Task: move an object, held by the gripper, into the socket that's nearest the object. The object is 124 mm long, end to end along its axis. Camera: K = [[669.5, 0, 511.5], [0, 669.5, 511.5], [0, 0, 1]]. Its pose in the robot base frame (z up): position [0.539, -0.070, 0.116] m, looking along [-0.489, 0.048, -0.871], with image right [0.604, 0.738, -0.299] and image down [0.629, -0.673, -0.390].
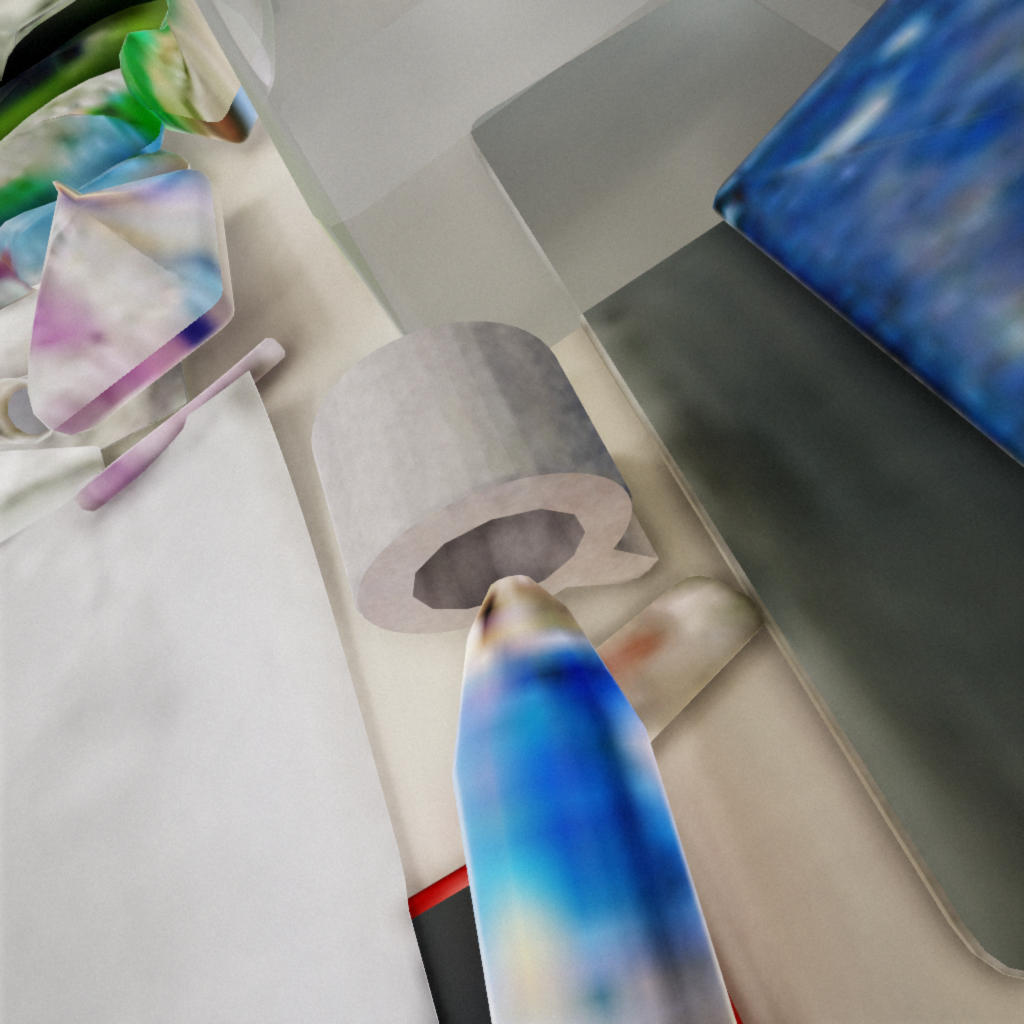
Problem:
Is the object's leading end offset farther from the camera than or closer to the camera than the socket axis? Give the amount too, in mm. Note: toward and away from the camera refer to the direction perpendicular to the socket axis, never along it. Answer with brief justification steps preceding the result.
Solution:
Leading end at [510, 585], socket at [500, 563]
Gap along the axis ≈ 3.5 mm
Pushed straight in, it lands at [501, 563]
Its miss has a component of 0.5 px farther from the camera
Scale that way ≈ 3.04 px/mm
Offset = 0.5 / 3.04 = 0.2 mm
=> Farther, 0.2 mm

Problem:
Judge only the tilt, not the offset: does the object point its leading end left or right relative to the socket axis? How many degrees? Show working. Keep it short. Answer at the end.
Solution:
Leading end at [510, 585]
30 mm back along its center line: [565, 819]
If it were straight, that would be at [601, 807]
The difference has a component of 37.7 px left
At about 8.68 px/mm, that's 37.7 / 8.68 = 4.3 mm
Its back end leans asin(4.3 / 30) = 8° that way, so its leading end points right
=> Right, 8°

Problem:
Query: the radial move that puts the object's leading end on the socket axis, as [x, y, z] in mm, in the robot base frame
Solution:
[0.0, -0.2, 0.2]

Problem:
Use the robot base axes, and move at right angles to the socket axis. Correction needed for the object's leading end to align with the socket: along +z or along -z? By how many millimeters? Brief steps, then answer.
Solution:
Move right ≈ -0.2 mm, along [0.30, 0.94, -0.17]
Move farther from the camera ≈ -0.2 mm, along [-0.05, -0.16, -0.99]
z: -0.2 × -0.17 + -0.2 × -0.99 = 0.2 mm
=> +z, 0.2 mm

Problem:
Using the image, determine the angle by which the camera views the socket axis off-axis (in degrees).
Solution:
65°

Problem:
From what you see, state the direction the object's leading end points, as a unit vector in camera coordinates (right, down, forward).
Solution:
[-0.21, -0.85, 0.49]
